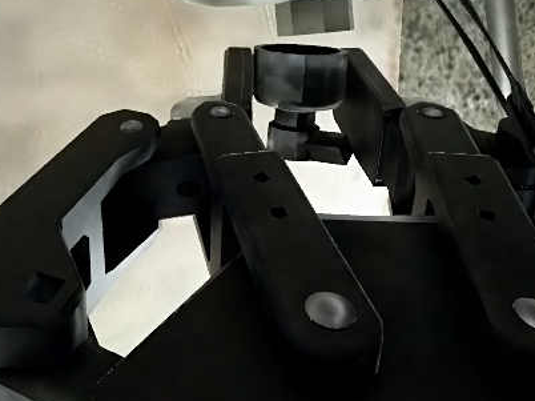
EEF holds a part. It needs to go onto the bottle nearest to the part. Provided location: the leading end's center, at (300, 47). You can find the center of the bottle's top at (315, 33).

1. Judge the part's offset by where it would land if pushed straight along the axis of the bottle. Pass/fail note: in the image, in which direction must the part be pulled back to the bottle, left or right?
Right

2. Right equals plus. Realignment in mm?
4 mm

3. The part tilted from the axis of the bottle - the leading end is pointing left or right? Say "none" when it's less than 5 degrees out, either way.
right

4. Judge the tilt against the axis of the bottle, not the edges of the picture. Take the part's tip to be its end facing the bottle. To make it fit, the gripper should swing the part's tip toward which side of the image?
Left

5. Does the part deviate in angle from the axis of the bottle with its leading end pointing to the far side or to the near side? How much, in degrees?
near side, 6 degrees
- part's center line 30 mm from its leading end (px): (291, 152)
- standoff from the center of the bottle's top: 4 mm
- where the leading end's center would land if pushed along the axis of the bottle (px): (299, 34)
